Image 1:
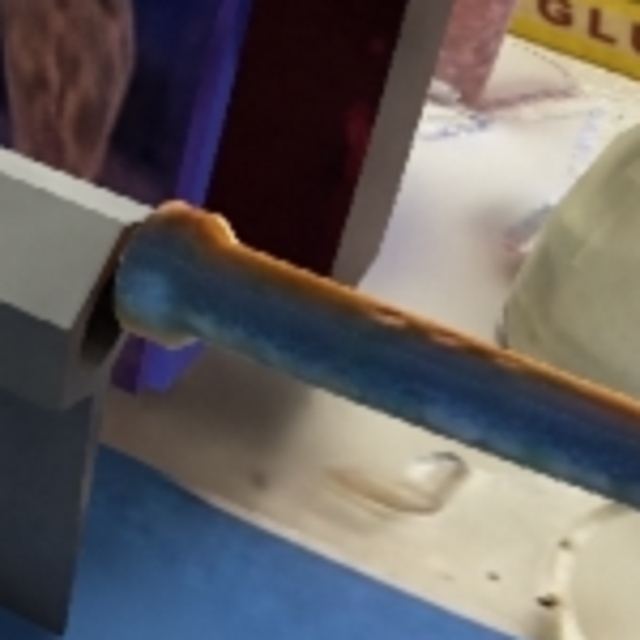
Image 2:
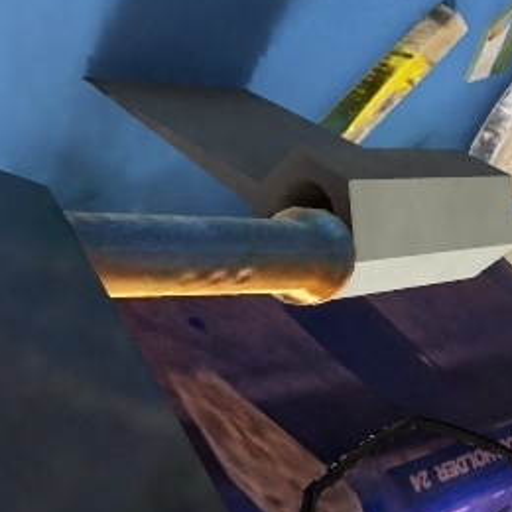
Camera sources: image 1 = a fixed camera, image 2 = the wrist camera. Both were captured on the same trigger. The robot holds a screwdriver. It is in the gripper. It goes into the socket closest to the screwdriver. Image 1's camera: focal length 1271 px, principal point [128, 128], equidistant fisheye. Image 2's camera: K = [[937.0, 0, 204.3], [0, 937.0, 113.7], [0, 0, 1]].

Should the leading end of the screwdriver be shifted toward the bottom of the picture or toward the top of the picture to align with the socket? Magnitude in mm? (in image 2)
up, 5.3 mm

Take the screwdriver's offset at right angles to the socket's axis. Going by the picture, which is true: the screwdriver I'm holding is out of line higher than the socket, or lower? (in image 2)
lower

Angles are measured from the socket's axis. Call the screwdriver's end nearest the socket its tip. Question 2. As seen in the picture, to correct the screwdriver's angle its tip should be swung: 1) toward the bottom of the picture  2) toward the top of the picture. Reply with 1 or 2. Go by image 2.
2

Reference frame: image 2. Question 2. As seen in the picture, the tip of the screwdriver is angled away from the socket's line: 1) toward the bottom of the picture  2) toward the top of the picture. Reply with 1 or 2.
1

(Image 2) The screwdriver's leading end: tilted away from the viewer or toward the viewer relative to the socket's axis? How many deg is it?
away, 13.6 degrees

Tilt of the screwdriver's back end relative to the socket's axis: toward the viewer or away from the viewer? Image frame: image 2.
toward

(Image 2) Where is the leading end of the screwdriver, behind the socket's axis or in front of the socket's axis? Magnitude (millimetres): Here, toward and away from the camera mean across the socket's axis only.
in front, 5.0 mm
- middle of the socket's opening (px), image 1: [112, 311]
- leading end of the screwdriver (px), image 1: [145, 263]
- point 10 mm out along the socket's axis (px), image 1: [194, 346]
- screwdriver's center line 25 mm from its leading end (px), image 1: [351, 345]
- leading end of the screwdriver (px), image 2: [316, 255]
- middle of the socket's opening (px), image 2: [300, 224]
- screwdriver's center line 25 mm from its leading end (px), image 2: [232, 255]
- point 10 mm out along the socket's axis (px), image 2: [258, 227]
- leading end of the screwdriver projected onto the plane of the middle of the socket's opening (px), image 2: [326, 254]
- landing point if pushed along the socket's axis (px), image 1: [126, 255]

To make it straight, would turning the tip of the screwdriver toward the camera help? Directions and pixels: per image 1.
Yes
